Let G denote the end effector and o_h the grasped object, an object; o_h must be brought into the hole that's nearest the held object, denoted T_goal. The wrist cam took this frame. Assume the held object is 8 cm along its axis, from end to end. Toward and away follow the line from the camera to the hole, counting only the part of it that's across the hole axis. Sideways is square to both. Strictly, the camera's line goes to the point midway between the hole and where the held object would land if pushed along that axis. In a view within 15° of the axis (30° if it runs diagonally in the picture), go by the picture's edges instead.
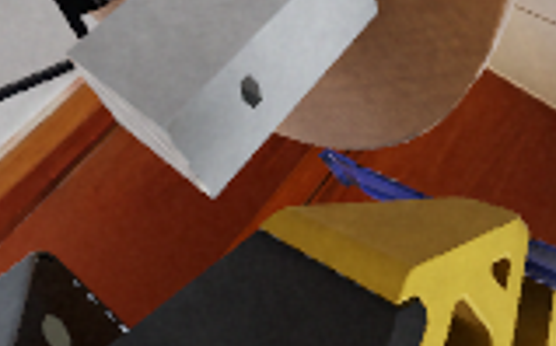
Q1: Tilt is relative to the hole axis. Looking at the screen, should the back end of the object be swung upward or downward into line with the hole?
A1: downward

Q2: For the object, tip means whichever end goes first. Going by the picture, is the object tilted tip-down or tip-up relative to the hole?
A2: tip-down

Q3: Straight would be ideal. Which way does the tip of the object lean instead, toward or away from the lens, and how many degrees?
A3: Away from the lens, 27°

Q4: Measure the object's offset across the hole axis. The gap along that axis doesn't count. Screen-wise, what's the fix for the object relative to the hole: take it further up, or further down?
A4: Take it further up on the screen.

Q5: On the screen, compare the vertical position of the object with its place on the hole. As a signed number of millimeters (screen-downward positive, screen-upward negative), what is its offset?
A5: +4.4 mm

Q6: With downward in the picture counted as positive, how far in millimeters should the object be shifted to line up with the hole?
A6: -4.4 mm
